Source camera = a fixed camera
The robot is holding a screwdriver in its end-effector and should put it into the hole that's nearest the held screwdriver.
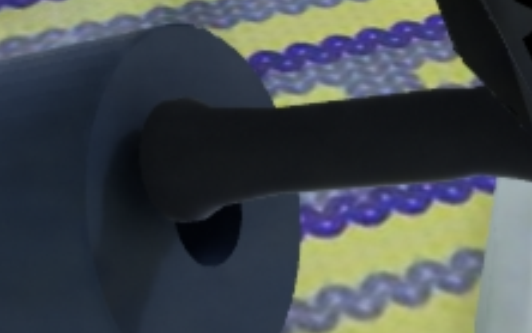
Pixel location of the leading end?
(172, 160)
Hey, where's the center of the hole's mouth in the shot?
(208, 206)
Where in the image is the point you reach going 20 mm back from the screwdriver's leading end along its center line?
(311, 147)
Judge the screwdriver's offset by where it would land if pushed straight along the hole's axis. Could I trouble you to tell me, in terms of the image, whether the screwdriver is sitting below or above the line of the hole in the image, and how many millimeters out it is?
Above, 6.6 mm
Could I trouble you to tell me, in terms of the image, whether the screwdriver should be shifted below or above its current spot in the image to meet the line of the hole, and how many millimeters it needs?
Below, 6.6 mm
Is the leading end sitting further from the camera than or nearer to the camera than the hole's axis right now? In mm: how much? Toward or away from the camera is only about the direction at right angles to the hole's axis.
nearer, 11.1 mm
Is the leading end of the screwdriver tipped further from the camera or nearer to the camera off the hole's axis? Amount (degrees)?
nearer, 1°
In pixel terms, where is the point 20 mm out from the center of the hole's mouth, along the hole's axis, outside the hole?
(337, 193)
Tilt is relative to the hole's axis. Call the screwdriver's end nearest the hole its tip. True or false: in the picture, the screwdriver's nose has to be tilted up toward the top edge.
False
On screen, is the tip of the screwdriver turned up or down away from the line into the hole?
up
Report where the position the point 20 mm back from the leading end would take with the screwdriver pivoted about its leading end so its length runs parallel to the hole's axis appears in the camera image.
(309, 142)
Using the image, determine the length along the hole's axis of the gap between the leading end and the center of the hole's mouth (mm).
3.0 mm
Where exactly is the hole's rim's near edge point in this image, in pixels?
(173, 212)
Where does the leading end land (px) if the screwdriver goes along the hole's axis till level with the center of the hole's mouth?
(154, 163)
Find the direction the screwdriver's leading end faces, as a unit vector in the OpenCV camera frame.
[-0.88, 0.09, 0.47]
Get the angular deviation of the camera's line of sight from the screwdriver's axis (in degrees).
55°
